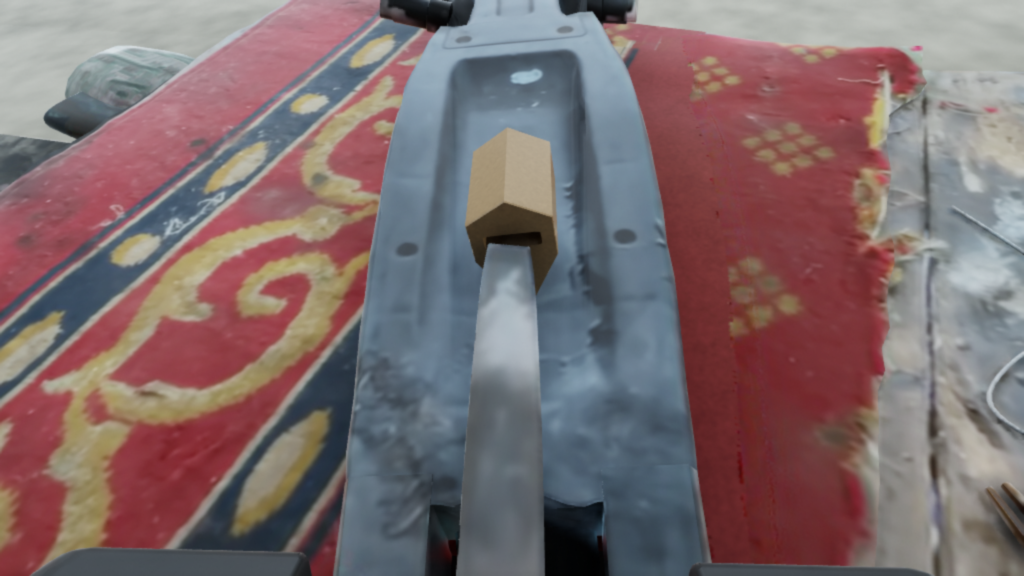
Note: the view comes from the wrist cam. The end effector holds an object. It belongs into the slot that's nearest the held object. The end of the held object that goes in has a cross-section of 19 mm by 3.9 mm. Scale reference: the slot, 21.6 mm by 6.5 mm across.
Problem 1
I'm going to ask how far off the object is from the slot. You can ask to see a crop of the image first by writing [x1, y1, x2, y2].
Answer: [380, 160, 650, 430]
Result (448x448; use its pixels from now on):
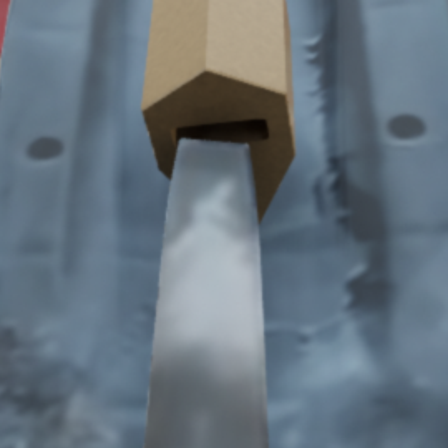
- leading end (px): (214, 143)
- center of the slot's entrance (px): (219, 133)
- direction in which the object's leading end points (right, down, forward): [0.02, -0.78, 0.62]
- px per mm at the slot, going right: 4.5
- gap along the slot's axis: 8.9 mm
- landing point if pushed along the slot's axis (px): (215, 116)
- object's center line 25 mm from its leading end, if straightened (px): (210, 230)
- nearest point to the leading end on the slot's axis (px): (219, 161)

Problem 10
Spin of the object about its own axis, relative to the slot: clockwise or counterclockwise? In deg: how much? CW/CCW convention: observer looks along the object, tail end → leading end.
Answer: 16° clockwise

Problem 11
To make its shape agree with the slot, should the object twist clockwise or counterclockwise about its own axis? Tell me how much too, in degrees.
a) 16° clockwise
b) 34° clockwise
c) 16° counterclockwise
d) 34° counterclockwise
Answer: c

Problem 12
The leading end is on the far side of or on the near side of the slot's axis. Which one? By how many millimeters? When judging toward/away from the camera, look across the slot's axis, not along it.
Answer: 5.1 mm to the near side

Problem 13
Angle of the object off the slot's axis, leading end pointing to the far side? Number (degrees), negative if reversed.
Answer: -5

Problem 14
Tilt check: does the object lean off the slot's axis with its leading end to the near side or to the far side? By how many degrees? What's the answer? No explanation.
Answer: 5° to the near side

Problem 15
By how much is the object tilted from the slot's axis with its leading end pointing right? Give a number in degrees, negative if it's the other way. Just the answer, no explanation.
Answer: 0
